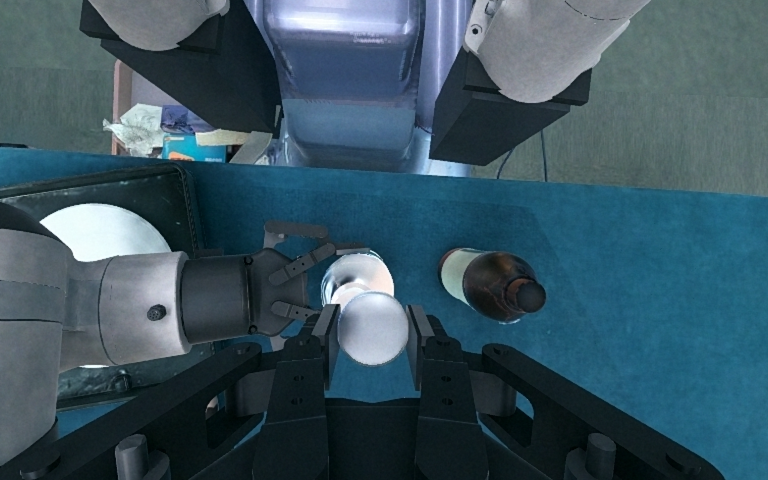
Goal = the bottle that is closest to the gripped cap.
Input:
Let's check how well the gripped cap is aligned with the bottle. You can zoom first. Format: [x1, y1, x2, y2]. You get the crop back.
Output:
[290, 250, 410, 370]
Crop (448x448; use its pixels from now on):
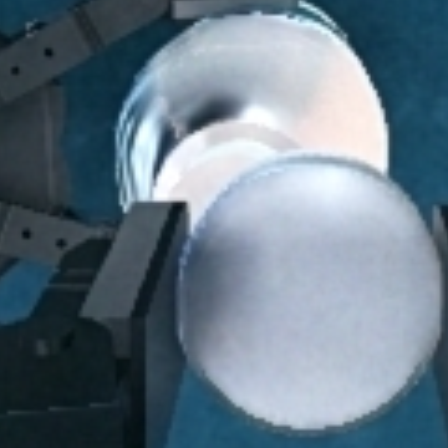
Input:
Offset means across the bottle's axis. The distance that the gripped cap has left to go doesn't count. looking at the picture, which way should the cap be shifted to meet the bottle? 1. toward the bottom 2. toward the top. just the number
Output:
1
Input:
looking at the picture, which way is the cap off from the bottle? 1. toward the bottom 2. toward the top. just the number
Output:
2
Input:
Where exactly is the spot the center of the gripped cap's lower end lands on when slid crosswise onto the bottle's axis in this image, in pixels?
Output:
(216, 301)
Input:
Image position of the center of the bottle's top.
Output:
(234, 228)
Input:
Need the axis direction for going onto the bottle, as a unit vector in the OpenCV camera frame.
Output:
[-0.04, 0.00, 1.00]
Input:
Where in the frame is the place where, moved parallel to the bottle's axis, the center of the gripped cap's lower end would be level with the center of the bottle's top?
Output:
(308, 201)
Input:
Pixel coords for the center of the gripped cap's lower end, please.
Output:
(310, 267)
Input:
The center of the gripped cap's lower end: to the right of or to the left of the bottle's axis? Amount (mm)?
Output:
12.7 mm right
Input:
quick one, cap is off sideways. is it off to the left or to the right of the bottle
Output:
to the right
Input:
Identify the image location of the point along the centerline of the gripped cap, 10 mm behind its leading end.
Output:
(310, 288)
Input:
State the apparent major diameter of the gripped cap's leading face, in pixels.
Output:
241
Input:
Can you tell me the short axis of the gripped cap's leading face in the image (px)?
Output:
237
